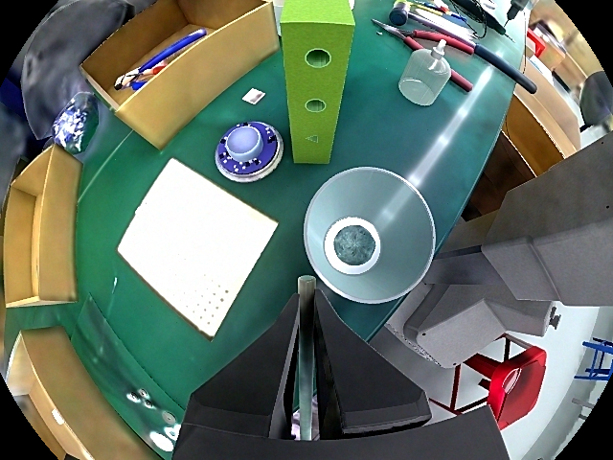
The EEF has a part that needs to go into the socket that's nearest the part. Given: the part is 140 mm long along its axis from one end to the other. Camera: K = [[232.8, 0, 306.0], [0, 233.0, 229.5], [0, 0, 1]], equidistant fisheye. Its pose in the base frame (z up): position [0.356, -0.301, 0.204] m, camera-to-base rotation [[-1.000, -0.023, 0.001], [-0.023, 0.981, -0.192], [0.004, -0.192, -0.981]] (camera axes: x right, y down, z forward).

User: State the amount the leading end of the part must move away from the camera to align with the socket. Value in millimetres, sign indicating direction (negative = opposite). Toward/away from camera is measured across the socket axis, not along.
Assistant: -5
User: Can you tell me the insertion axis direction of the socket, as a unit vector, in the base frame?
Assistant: [0.00, -1.00, 0.00]
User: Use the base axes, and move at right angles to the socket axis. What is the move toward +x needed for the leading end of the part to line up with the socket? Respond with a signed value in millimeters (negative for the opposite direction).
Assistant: -3
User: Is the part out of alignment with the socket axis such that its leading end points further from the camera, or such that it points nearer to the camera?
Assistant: nearer
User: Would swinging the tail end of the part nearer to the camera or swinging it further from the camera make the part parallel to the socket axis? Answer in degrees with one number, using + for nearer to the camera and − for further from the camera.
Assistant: 19
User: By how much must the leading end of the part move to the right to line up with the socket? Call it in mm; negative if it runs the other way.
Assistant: 3
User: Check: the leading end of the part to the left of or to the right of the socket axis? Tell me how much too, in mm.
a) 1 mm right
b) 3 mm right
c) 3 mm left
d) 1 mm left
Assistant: c
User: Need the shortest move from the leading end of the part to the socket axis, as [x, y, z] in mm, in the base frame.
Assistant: [-2.7, 0.0, 5.1]
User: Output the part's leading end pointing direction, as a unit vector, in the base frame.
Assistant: [0.02, -0.95, 0.33]
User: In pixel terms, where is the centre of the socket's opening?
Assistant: (315,105)
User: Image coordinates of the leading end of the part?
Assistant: (307,277)
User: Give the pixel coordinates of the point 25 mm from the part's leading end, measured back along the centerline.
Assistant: (306,323)
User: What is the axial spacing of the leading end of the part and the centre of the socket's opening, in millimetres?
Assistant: 95
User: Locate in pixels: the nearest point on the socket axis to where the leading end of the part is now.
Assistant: (313,277)
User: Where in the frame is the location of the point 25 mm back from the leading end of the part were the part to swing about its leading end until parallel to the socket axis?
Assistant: (305,329)
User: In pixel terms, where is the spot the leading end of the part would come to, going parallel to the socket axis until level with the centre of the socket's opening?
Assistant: (310,111)
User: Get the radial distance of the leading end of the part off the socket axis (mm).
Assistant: 6
